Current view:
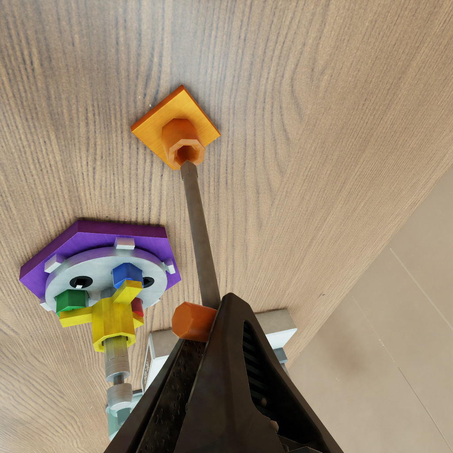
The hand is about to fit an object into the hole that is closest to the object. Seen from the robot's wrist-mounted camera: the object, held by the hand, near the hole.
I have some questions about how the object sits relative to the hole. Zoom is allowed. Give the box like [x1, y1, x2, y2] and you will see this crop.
[130, 110, 230, 210]
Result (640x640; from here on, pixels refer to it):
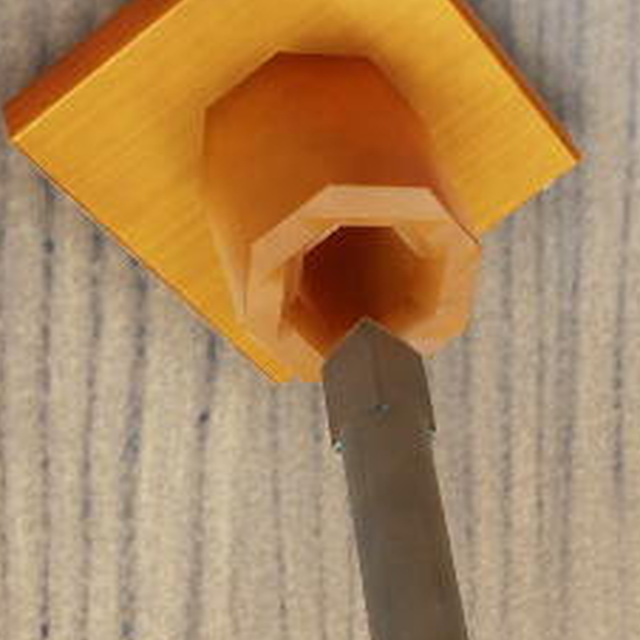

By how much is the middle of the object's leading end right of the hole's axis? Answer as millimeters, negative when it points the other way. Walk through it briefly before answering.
Leading end at (368, 345), hole at (363, 288)
Gap along the axis ≈ 9.5 mm
Pushed straight in, it lands at (348, 294)
Its miss has a component of 15.5 px left
Scale that way ≈ 9.02 px/mm
Offset = 15.5 / 9.02 = 1.7 mm
So: -1.7

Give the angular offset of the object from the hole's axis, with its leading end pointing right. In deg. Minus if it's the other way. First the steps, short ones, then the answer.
Leading end at (368, 345)
30 mm back along its center line: (401, 536)
If it were straight, that would be at (437, 527)
The difference has a component of 37.2 px left
At about 10.14 px/mm, that's 37.2 / 10.14 = 3.7 mm
Its rear end leans asin(3.7 / 30) = 7° that way, so its leading end points right
So: 7
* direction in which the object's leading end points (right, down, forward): [-0.19, -0.75, 0.63]
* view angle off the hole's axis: 37°
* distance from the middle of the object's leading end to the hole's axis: 1.7 mm
